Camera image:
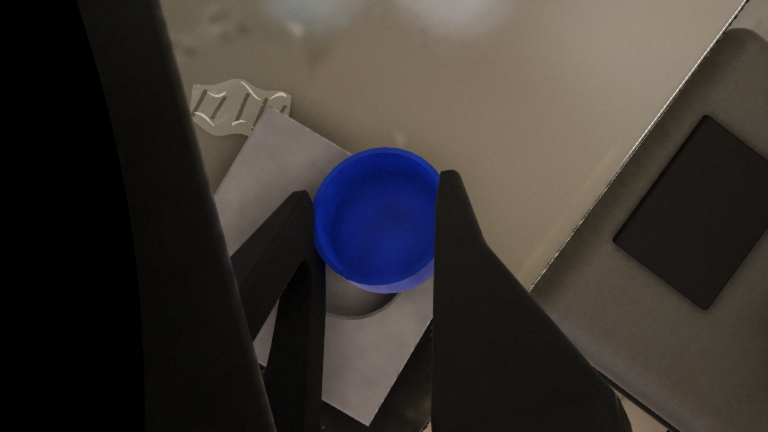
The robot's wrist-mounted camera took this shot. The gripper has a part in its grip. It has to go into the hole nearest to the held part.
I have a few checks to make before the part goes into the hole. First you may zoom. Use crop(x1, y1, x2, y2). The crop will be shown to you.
crop(210, 60, 530, 380)
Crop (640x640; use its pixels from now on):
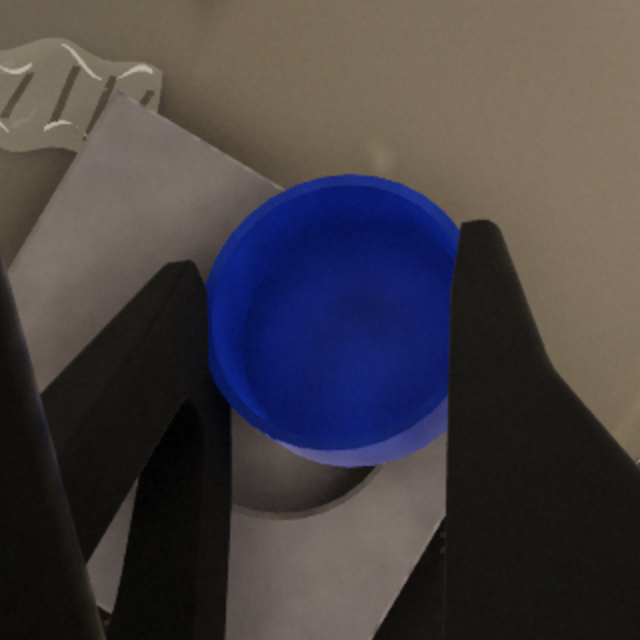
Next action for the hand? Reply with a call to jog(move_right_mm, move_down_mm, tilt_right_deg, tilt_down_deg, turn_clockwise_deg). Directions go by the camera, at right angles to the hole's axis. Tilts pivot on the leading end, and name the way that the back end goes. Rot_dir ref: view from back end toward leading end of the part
jog(-9.1, 7.9, 15, 17, 0)
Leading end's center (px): x=361, y=338
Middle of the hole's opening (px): x=280, y=394
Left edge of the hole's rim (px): x=153, y=395
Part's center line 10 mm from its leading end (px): x=340, y=311
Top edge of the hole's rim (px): x=280, y=268
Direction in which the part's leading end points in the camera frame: [0.22, 0.29, 0.93]
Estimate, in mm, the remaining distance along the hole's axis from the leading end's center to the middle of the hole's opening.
Can't tell exactly from nearly end-on: probably 24 to 43 mm. A side view would help.
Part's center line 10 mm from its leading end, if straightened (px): x=365, y=340
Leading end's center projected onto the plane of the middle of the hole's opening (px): x=351, y=332
